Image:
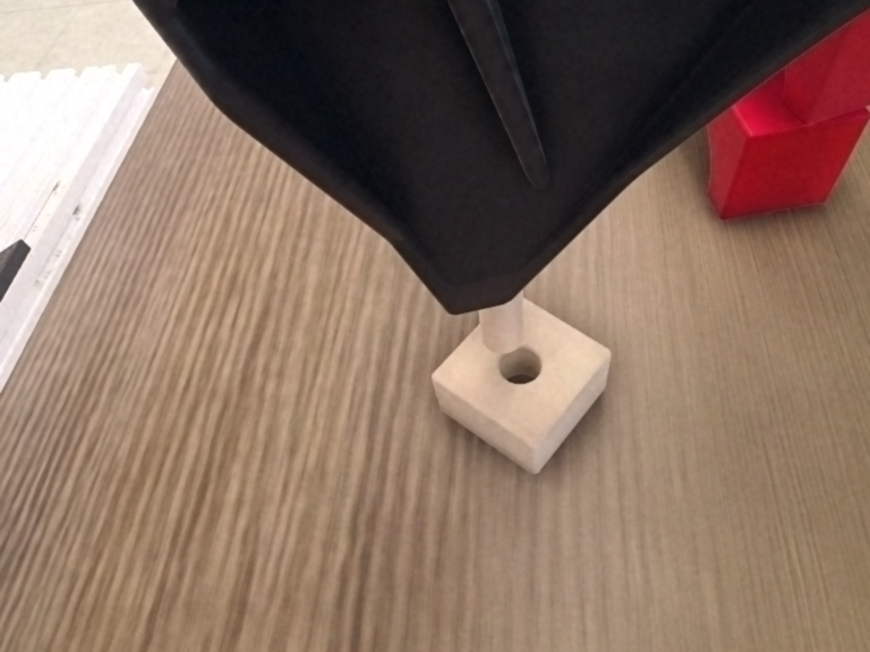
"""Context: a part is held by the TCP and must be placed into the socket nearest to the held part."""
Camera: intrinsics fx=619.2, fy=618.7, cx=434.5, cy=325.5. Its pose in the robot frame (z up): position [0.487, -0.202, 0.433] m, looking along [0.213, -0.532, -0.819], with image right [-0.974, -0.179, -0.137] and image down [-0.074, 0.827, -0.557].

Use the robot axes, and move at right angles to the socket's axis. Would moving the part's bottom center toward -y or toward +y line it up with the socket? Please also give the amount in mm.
+y, 2.0 mm
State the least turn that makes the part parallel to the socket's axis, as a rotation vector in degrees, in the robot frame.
[-1, 0, 0]
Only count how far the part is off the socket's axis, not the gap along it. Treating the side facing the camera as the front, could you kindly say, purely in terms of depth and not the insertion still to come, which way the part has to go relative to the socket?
Toward the front
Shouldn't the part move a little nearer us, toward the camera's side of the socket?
Yes
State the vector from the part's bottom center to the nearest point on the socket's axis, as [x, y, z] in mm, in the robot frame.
[-3.7, 2.0, 0.0]
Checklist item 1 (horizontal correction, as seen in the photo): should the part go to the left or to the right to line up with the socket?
Right
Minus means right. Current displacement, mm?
3.3 mm
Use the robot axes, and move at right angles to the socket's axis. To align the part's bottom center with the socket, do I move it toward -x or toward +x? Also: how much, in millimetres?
-x, 3.7 mm
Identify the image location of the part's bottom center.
(502, 336)
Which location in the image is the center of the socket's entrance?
(520, 364)
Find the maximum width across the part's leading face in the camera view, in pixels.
42 px
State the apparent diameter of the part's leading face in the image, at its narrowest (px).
35 px
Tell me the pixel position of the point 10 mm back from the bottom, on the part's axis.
(500, 309)
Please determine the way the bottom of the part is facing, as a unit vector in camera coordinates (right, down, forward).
[0.13, 0.56, 0.82]
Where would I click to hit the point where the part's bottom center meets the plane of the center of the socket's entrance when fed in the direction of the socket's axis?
(504, 355)
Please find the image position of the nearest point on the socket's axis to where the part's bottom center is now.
(519, 346)
